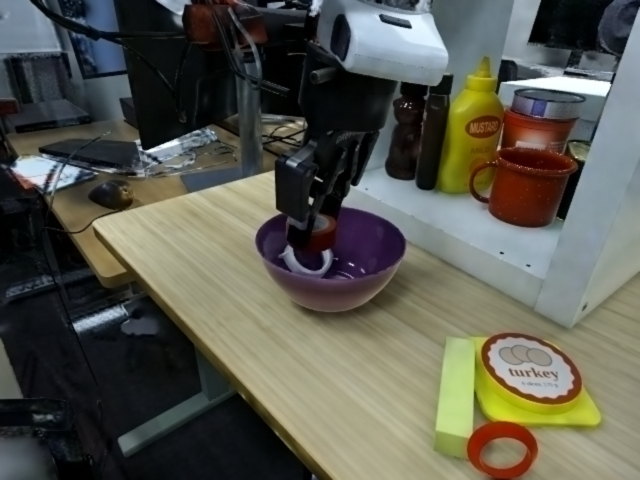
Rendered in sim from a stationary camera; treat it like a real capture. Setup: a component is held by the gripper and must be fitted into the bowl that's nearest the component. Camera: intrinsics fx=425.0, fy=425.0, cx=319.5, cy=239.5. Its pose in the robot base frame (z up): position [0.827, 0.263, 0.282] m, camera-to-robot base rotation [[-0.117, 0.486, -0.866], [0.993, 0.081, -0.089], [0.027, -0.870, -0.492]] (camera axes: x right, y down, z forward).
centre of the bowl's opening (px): (330, 237)
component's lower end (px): (311, 239)
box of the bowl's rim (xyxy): [257, 206, 404, 279]
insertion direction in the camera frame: [-0.03, 0.87, 0.49]
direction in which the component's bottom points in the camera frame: [-0.01, 0.87, 0.50]
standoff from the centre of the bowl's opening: 1.7 mm
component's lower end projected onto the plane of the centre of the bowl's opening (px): (311, 241)
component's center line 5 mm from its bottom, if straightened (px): (311, 235)

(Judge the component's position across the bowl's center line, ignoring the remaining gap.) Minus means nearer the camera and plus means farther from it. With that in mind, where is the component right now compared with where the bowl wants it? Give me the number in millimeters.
-9.8 mm

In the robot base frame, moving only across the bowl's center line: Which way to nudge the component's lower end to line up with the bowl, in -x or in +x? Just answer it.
-x

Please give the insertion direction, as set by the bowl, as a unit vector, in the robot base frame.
[0.00, 0.00, -1.00]

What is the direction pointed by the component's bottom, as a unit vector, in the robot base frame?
[-0.01, 0.02, -1.00]

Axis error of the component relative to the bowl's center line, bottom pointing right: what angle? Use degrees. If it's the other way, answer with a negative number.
1
